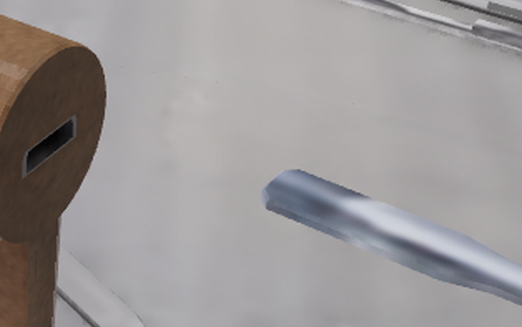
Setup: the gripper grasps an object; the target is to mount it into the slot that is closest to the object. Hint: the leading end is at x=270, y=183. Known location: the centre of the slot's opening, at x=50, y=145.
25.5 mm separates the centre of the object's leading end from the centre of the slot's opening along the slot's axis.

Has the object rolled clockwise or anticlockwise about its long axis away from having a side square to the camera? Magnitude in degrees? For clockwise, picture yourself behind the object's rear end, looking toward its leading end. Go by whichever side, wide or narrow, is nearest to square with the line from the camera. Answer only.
34 degrees anticlockwise

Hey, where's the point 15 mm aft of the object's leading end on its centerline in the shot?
x=413, y=240

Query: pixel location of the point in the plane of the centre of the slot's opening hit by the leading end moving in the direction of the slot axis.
x=68, y=102

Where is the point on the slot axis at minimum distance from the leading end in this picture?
x=251, y=231

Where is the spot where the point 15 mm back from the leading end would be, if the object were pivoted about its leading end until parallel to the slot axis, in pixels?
x=413, y=239

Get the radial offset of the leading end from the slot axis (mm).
5.4
